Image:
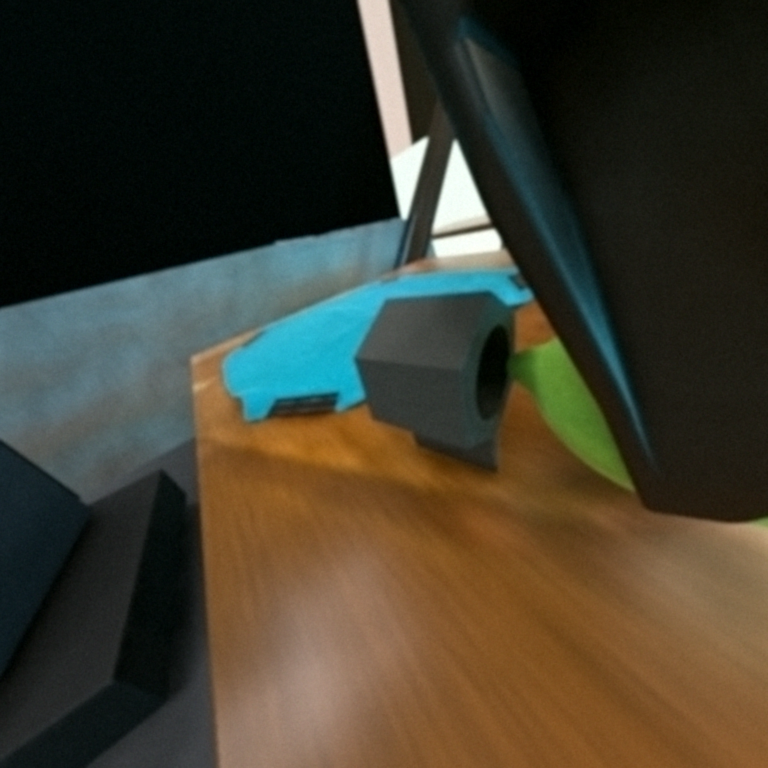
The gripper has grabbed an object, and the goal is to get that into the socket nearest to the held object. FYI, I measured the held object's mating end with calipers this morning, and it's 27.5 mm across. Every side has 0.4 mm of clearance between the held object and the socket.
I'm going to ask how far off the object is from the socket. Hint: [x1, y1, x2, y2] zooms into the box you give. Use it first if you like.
[400, 260, 620, 480]
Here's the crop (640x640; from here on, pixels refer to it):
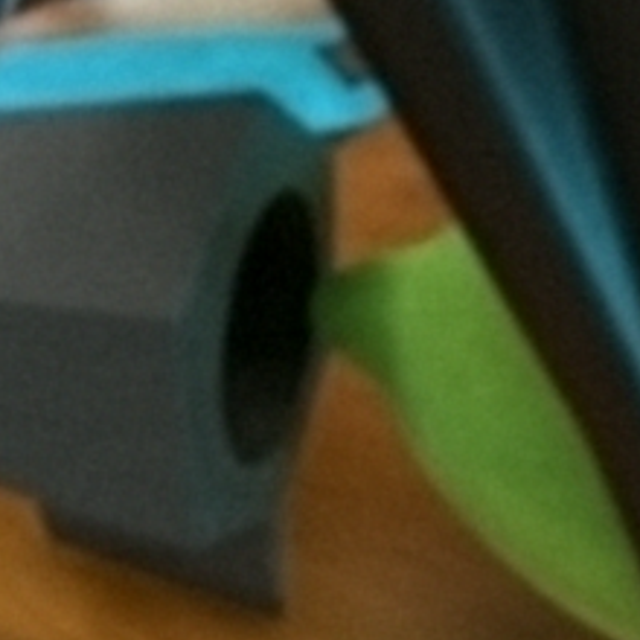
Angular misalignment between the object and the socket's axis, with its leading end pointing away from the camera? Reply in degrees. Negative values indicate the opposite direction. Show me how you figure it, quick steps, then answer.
If it were straight, the object would be seen about 75° from end-on
It's seen about 81° from end-on
Its rear end leans 81 - 75 = 6° away from the camera, so its leading end points toward the camera
Final answer: -6
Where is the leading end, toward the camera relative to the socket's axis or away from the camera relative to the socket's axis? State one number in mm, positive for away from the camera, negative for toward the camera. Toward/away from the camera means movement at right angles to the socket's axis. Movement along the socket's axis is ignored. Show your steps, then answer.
Leading end at (311, 298), socket at (275, 330)
Gap along the axis ≈ 1.5 mm
Pushed straight in, it lands at (296, 297)
Its miss has a component of 15.6 px away from the camera
Scale that way ≈ 3.01 px/mm
Offset = 15.6 / 3.01 = 5.2 mm
Final answer: 5.2
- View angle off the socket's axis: 73°
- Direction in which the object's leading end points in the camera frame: [-0.81, -0.26, 0.53]
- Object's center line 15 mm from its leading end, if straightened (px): (484, 313)
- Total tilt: 9°
